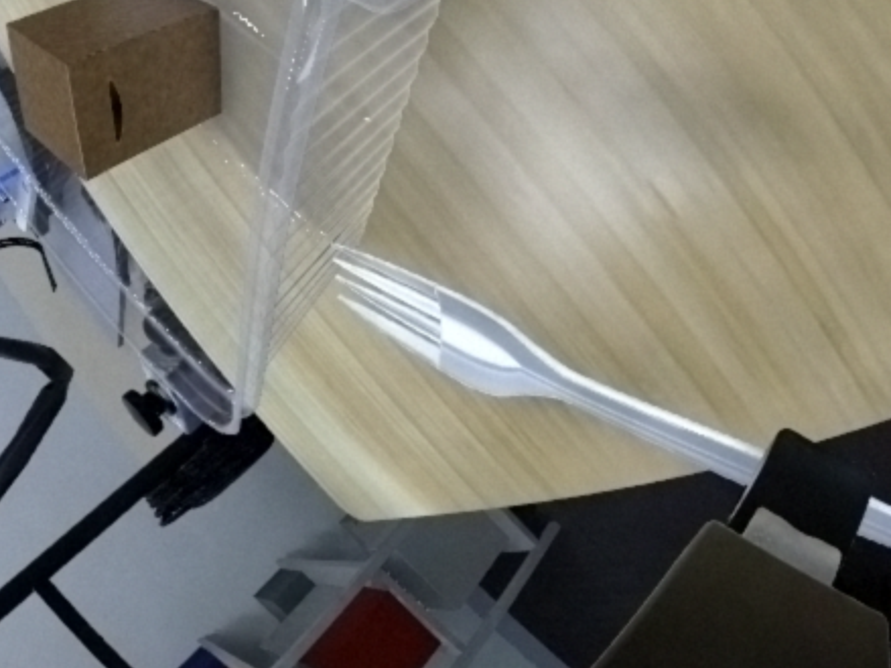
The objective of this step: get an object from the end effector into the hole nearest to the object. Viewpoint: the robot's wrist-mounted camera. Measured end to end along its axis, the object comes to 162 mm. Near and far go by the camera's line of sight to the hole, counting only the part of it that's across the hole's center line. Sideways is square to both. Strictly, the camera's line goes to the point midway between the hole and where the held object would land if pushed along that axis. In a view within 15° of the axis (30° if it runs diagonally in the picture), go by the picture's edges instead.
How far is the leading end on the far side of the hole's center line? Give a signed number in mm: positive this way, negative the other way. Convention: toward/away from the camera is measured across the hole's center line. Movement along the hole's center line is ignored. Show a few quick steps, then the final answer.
Leading end at [334, 268], hole at [117, 110]
Gap along the axis ≈ 126.1 mm
Pushed straight in, it lands at [85, 101]
Its miss has a component of 31.9 px towards the camera
Scale that way ≈ 1.97 px/mm
Offset = 31.9 / 1.97 = 16.2 mm
Answer: -16.2
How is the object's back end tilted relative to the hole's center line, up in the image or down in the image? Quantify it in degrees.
3° up
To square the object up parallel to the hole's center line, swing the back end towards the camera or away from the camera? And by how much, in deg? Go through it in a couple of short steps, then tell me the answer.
If it were straight, the object would be seen about 63° from end-on
It's seen about 52° from end-on
Its back end leans 63 - 52 = 11° towards the camera, so its leading end points away from the camera
Answer: 11° away
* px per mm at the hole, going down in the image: 2.6
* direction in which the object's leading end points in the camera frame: [-0.79, -0.31, 0.52]
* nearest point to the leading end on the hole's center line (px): [363, 269]
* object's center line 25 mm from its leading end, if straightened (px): [410, 316]
